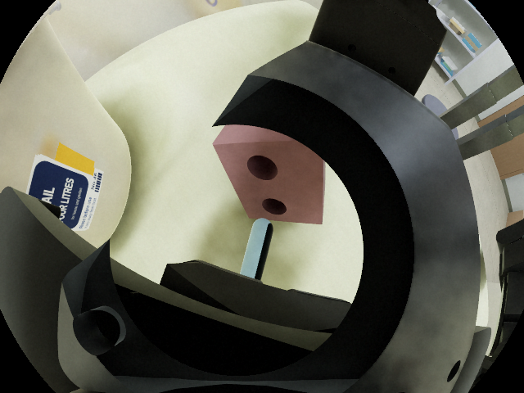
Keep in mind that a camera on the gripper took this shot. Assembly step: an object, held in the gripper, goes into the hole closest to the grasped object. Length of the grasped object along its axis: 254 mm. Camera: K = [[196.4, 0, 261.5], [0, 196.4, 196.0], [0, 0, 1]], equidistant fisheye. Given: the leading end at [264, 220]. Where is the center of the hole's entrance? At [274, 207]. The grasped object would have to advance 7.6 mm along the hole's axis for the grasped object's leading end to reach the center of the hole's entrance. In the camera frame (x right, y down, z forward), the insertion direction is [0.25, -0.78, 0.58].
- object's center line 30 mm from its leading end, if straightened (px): [252, 263]
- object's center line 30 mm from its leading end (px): [253, 260]

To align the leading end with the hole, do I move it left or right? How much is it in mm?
right, 3 mm

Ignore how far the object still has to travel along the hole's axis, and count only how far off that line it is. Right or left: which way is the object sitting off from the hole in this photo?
left

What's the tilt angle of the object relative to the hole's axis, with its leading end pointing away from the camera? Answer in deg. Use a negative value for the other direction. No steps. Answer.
+9
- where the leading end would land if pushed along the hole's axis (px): [267, 211]

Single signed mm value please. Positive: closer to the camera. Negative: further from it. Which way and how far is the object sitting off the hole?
-7

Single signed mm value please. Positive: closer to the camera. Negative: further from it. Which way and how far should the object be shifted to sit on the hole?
7
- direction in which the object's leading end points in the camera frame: [0.22, -0.68, 0.69]
